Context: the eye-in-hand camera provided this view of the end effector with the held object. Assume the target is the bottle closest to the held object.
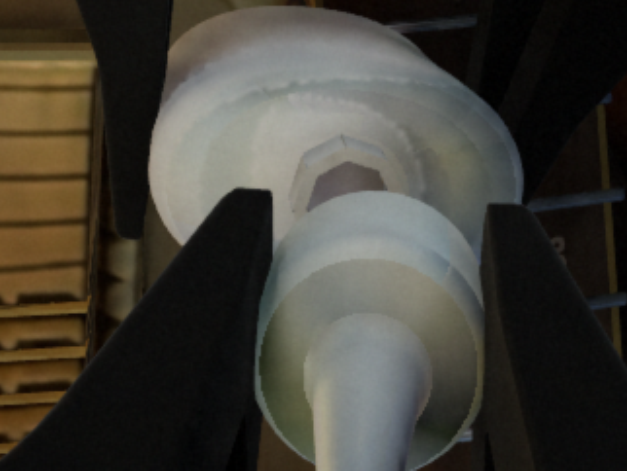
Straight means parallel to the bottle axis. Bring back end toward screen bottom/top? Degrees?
Toward screen top, 4.9°
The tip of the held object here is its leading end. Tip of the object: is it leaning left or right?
Right.
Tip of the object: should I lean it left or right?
Left.
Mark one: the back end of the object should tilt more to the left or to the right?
right
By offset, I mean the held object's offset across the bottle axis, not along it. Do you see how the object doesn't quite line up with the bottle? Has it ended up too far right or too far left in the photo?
It's ended up too far left.
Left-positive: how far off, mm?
4 mm
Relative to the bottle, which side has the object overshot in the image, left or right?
Left
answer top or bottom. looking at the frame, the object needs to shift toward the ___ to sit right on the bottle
bottom
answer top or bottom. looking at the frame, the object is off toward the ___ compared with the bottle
top
